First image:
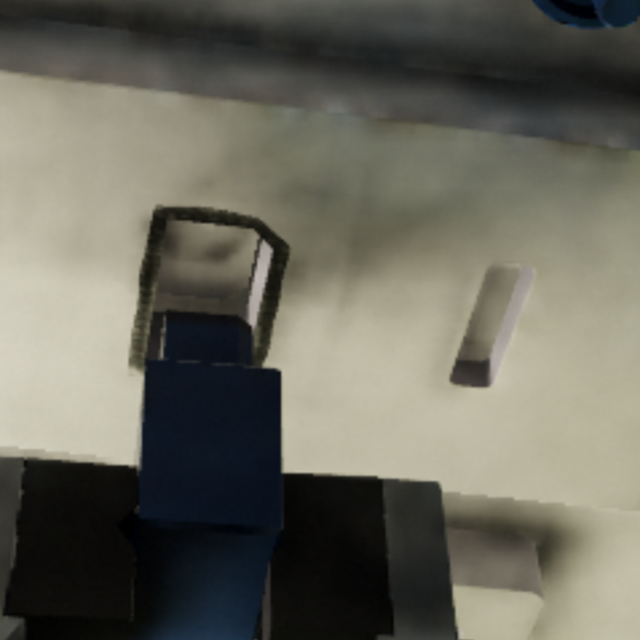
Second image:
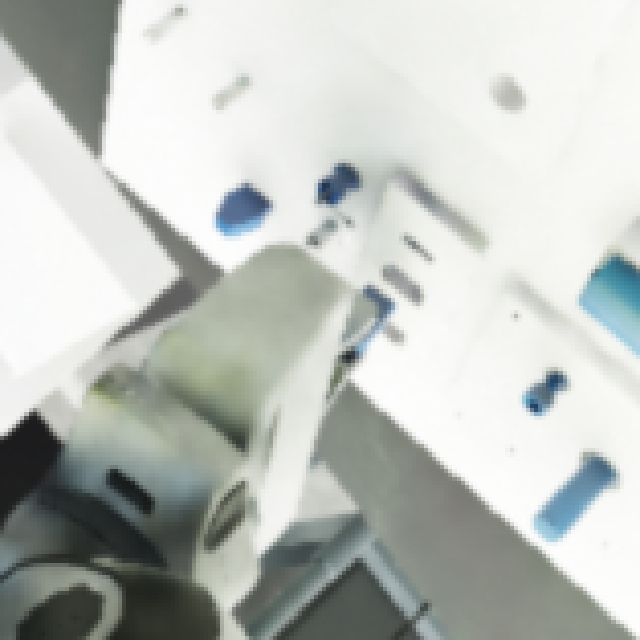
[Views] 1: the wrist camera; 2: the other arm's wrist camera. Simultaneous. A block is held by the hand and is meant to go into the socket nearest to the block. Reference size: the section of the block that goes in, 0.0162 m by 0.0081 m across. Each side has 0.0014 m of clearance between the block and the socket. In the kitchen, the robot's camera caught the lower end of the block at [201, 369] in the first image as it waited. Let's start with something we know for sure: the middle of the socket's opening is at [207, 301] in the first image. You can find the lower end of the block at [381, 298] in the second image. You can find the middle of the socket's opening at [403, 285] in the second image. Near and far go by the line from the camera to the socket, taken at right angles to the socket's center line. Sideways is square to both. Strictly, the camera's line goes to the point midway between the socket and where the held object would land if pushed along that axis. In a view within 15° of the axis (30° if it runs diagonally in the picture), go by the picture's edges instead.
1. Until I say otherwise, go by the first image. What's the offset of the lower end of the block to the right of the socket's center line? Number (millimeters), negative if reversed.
-0.5
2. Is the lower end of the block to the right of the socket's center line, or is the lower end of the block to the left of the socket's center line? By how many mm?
0.5 mm left
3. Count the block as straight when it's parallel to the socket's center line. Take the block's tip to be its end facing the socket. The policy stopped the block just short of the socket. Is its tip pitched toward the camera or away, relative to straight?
Its tip is pitched toward the camera.
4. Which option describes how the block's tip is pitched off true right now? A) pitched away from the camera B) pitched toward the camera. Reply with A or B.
B
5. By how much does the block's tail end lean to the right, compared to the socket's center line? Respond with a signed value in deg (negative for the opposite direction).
0
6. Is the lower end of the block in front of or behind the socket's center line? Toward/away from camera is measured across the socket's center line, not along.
in front
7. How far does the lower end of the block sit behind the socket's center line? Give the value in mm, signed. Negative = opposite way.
-2.6
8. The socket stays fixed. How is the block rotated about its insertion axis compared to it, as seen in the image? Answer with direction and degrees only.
counterclockwise 2 degrees
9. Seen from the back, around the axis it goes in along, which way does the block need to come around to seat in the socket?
Clockwise
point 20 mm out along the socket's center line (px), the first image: [205, 449]
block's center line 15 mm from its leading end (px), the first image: [198, 502]
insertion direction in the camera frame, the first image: [0.01, -0.71, 0.70]
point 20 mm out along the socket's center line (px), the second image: [375, 311]
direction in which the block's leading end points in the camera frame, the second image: [0.61, -0.67, 0.42]
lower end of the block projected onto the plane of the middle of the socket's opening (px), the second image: [398, 282]
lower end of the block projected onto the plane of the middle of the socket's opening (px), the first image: [203, 282]
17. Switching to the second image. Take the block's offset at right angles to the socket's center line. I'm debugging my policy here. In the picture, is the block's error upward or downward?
Upward
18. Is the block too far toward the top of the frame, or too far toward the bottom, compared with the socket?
Too far toward the top
